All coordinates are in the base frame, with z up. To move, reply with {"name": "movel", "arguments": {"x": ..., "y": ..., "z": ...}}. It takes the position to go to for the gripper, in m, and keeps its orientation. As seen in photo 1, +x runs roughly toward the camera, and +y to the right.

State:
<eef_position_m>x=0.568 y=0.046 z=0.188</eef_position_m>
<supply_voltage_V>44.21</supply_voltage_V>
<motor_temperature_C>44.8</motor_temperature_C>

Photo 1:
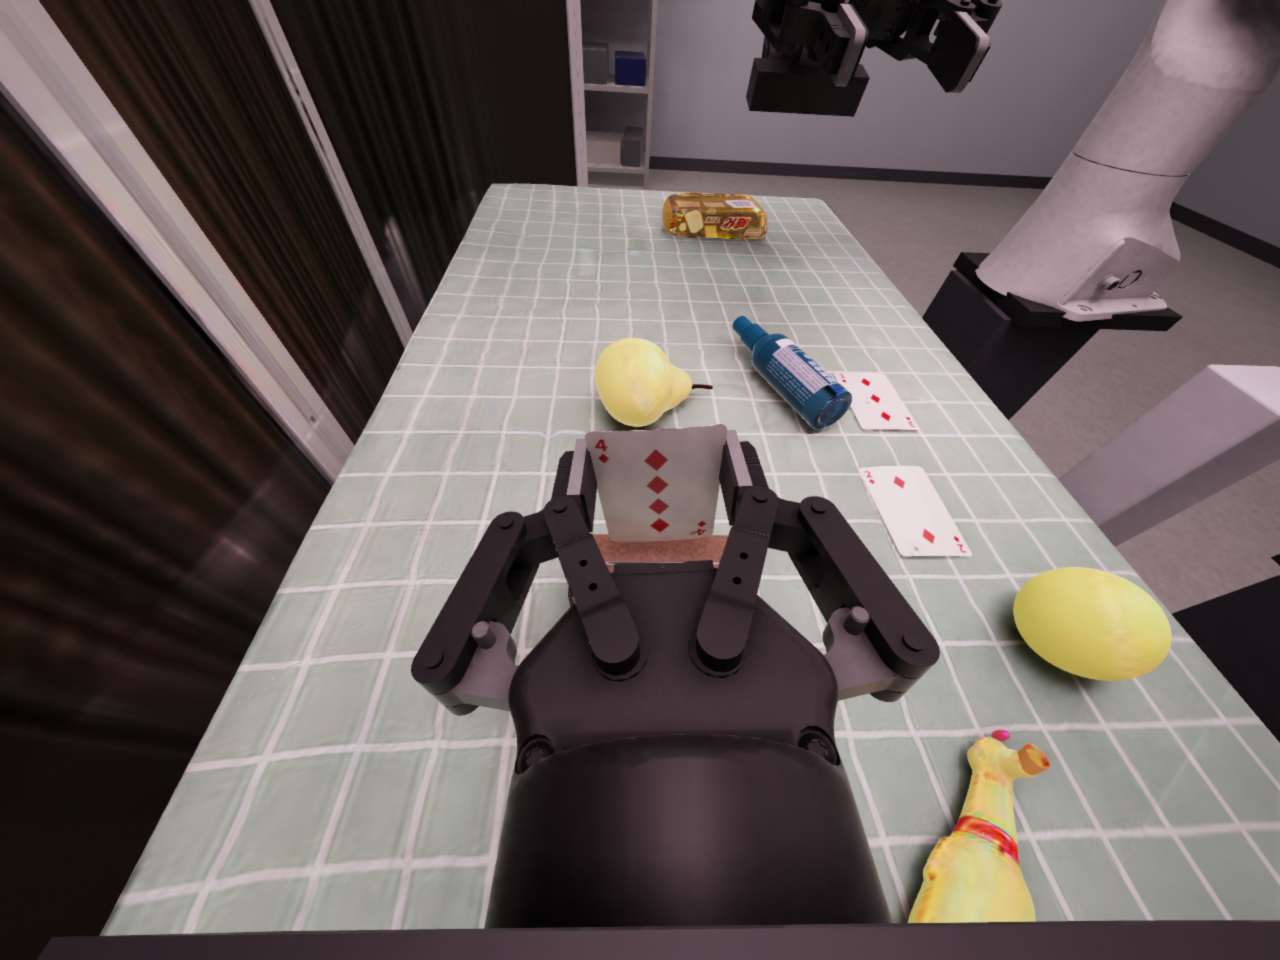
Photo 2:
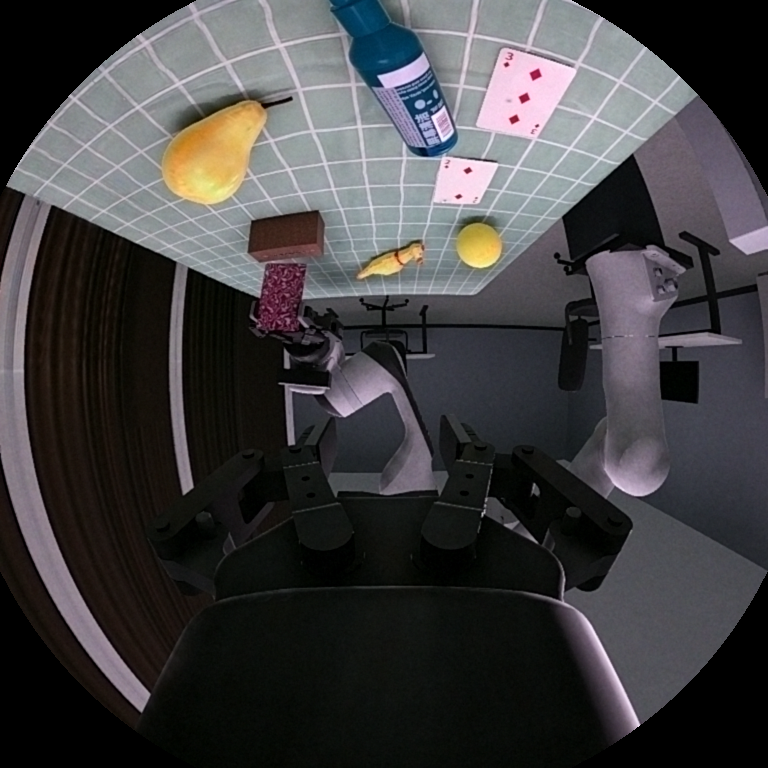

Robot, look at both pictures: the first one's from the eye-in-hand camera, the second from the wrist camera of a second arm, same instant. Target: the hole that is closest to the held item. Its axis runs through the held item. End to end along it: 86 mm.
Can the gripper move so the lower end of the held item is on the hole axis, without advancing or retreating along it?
{"name": "movel", "arguments": {"x": 0.575, "y": 0.047, "z": 0.188}}
